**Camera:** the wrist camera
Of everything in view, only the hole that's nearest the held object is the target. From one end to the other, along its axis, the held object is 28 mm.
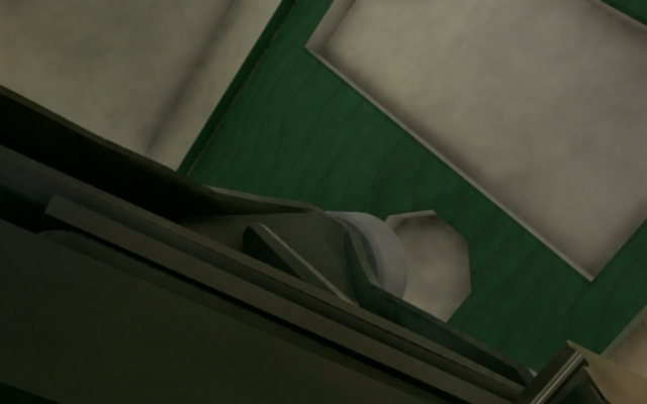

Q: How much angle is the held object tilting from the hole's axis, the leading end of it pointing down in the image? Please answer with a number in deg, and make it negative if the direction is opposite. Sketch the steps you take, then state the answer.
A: Leading end at (358, 269)
10 mm back along its center line: (334, 272)
If it were straight, that would be at (333, 268)
The difference has a component of 4.0 px down in the image
At about 4.69 px/mm, that's 4.0 / 4.69 = 0.9 mm
Its back end leans asin(0.9 / 10) = 5° that way, so its leading end points up in the image
Answer: -5
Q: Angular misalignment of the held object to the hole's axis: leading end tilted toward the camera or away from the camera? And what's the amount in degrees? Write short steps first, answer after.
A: If it were straight, the held object would be seen about 32° from end-on
It's seen about 31° from end-on
Its back end leans 32 - 31 = 1° toward the camera, so its leading end points away from the camera
Answer: 1 degree away
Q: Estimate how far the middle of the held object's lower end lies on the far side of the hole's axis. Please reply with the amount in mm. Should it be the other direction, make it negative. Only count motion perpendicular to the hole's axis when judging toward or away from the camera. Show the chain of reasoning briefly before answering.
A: Leading end at (358, 269), hole at (411, 270)
Gap along the axis ≈ 18.5 mm
Pushed straight in, it lands at (397, 272)
Its miss has a component of 14.6 px away from the camera
Scale that way ≈ 3.61 px/mm
Offset = 14.6 / 3.61 = 4.0 mm
Answer: 4.0
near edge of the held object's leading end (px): (410, 273)
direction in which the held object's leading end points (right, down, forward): [0.55, 0.04, 0.83]
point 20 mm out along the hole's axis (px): (370, 267)
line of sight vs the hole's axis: 27 degrees
